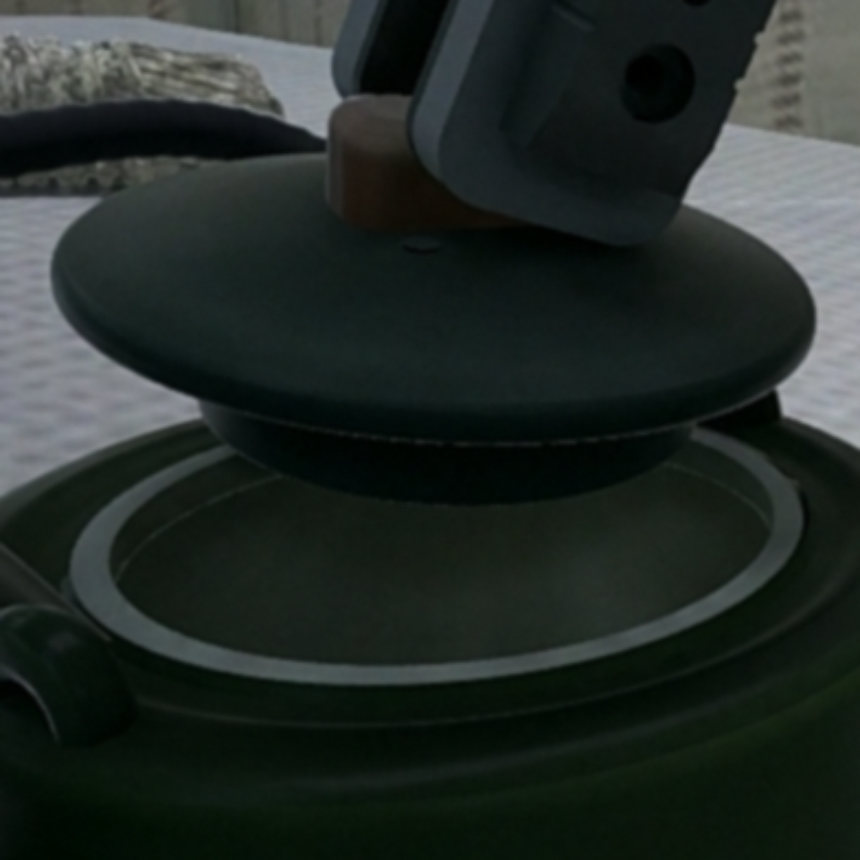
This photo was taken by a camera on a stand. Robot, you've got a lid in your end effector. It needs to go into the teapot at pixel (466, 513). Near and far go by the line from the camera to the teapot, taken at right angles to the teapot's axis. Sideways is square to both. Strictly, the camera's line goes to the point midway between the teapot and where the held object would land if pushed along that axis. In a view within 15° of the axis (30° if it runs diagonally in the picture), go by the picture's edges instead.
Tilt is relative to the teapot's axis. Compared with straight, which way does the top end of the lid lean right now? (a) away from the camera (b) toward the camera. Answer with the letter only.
b
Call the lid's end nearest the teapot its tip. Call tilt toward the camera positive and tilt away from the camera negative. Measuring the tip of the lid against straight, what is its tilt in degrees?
-6°
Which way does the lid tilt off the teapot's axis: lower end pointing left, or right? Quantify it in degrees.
5° left
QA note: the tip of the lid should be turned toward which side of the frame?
Right
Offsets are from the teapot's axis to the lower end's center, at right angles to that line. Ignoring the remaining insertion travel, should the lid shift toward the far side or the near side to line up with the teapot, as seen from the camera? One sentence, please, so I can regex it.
It should shift toward the near side.
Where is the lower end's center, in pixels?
(462, 396)
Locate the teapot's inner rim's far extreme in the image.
(460, 410)
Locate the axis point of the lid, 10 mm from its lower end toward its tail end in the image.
(467, 295)
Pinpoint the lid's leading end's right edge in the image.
(694, 403)
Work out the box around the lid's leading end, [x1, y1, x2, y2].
[196, 308, 697, 508]
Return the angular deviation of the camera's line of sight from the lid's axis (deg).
65
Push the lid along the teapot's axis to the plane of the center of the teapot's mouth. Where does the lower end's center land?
(466, 480)
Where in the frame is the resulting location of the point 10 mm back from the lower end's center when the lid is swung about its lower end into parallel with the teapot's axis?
(456, 291)
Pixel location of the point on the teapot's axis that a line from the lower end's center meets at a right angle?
(461, 425)
